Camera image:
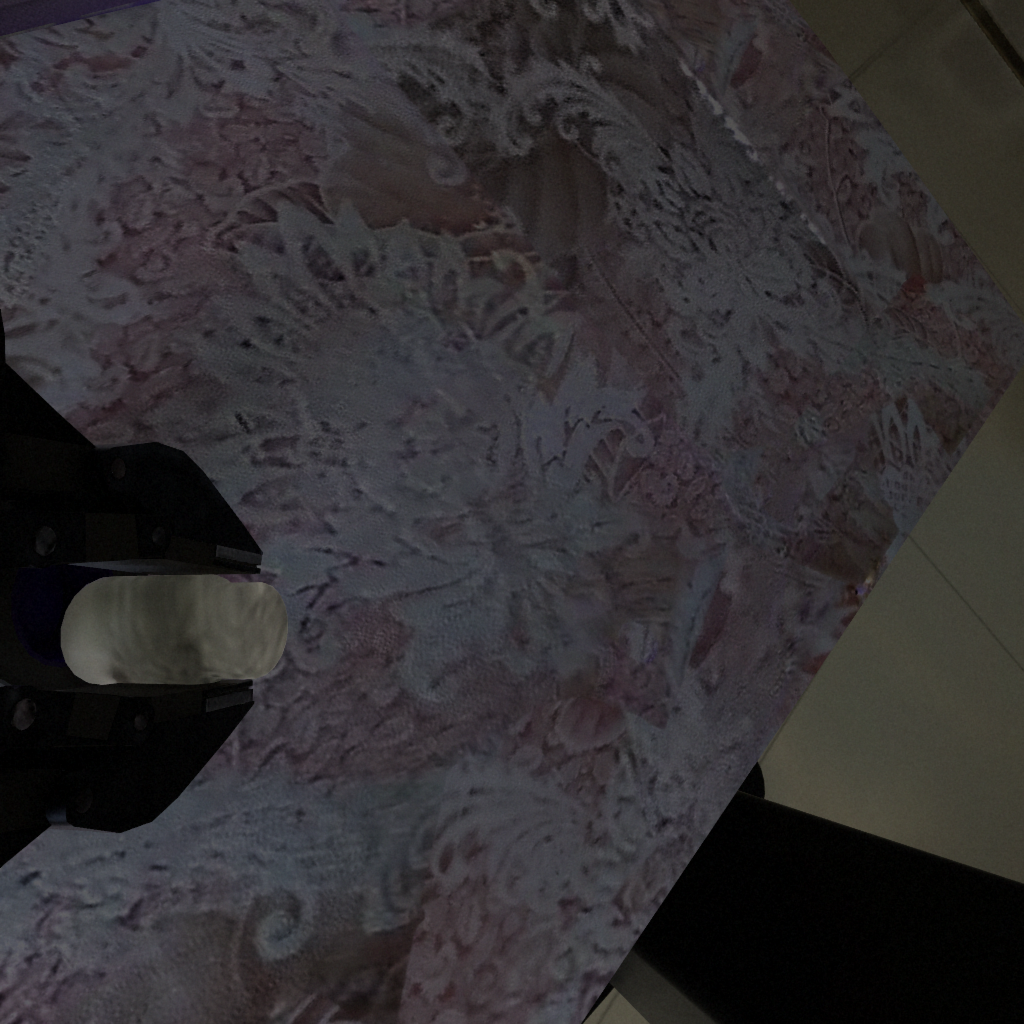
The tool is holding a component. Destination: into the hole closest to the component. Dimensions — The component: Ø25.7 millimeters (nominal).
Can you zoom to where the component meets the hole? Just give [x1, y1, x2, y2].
[0, 450, 470, 920]
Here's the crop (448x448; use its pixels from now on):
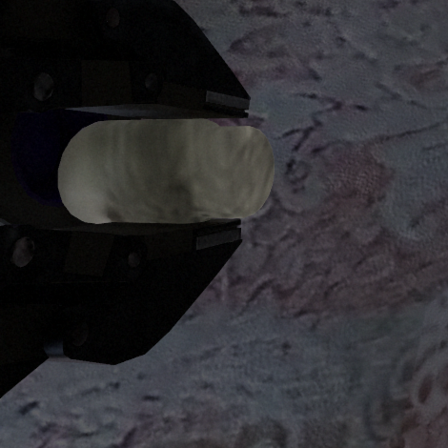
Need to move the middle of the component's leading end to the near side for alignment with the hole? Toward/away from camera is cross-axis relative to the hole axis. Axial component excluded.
Yes
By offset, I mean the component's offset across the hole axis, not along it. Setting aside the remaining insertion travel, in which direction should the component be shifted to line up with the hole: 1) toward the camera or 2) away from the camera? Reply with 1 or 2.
1
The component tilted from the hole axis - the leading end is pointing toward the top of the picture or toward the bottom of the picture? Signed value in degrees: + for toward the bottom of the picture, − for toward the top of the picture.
-1.4
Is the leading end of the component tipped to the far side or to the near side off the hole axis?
Far side
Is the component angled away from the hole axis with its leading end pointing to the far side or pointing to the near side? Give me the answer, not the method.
Far side
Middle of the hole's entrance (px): [65, 141]
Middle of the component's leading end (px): [98, 171]
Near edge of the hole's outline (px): [14, 141]
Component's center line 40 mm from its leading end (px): [238, 171]
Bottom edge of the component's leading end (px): [94, 222]
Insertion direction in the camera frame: [-0.99, 0.05, 0.09]
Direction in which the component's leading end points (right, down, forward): [-0.98, 0.04, 0.21]
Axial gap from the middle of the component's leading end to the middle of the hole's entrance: 3.9 mm
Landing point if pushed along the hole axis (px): [84, 171]
